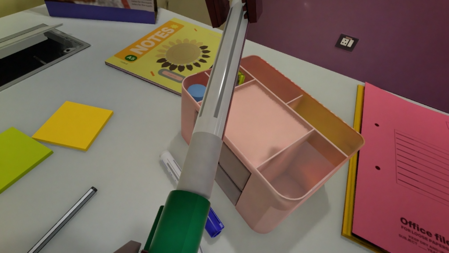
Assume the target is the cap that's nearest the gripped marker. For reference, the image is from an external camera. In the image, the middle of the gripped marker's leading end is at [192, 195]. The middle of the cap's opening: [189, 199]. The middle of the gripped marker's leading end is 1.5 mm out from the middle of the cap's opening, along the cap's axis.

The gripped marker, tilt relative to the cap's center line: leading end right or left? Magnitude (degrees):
right, 3°
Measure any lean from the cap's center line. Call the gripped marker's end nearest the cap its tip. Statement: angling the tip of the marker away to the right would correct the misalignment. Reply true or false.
false
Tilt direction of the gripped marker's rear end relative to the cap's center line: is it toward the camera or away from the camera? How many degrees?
toward, 7°
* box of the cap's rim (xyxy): [171, 191, 208, 206]
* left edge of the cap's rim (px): [171, 193]
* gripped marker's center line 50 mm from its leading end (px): [219, 91]
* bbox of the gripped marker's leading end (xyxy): [175, 190, 210, 201]
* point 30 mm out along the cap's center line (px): [210, 134]
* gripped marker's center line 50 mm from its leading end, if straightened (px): [222, 101]
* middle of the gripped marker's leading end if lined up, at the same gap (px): [191, 195]
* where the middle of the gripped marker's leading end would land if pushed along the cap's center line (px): [191, 199]
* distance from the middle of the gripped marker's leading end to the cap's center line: 0.1 cm
